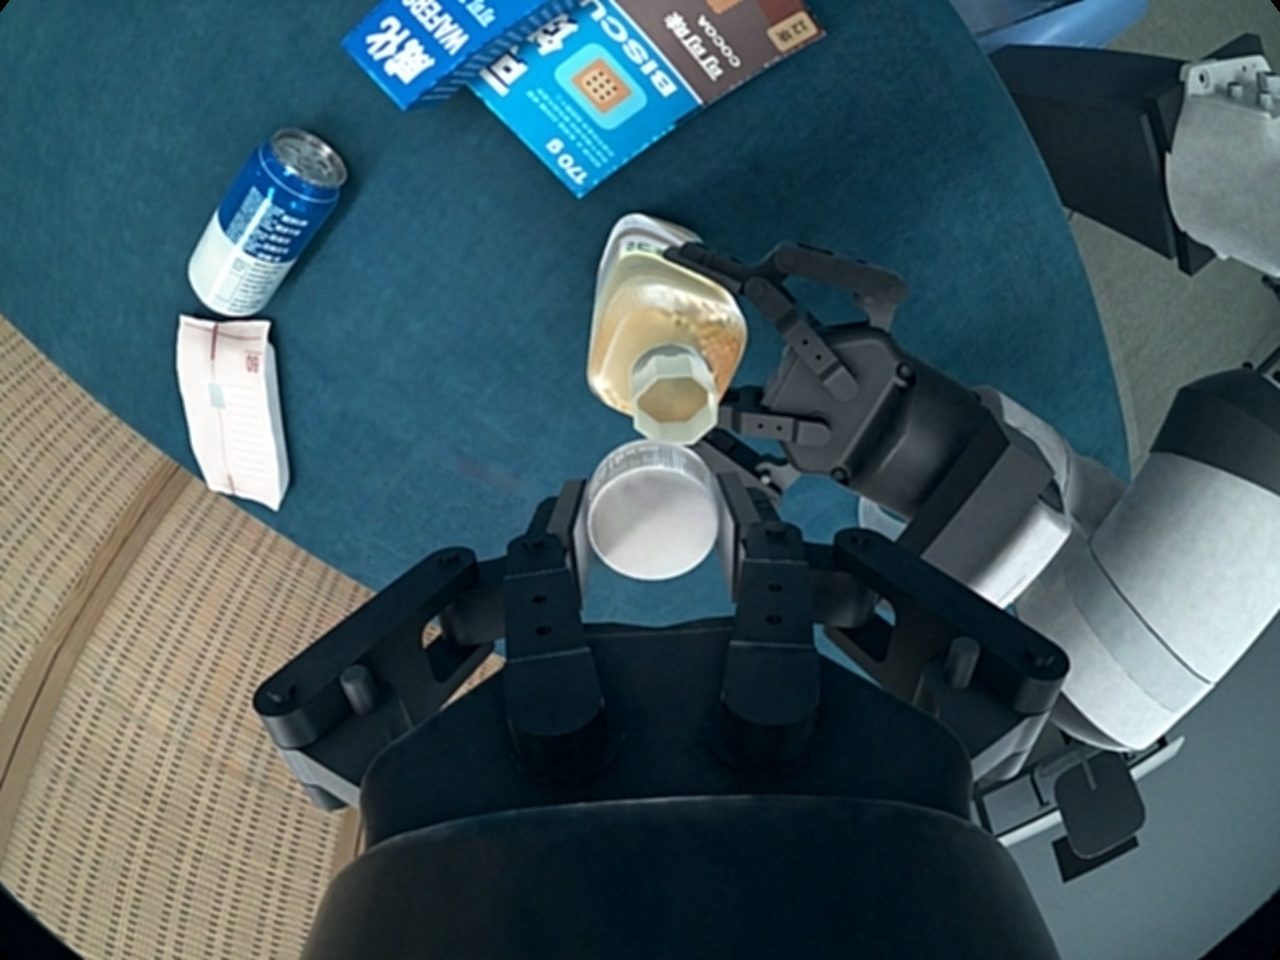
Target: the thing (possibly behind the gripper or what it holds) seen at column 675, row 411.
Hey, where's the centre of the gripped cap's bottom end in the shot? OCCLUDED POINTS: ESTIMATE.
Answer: (652, 497)

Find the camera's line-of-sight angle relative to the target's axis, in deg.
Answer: 33

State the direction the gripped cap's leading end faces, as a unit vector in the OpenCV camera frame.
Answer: [0.00, -0.43, 0.90]

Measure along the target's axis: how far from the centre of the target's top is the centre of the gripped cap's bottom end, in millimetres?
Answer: 38 mm

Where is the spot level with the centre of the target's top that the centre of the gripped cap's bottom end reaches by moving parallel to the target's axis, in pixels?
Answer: (647, 424)

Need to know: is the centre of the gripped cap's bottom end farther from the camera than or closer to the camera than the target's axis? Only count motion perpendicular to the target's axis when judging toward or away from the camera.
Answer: Farther

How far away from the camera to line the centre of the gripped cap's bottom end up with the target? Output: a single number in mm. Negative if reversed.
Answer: -4

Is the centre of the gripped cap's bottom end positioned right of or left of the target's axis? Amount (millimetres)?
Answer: 10 mm left

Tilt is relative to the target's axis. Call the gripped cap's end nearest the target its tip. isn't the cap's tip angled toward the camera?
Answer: no
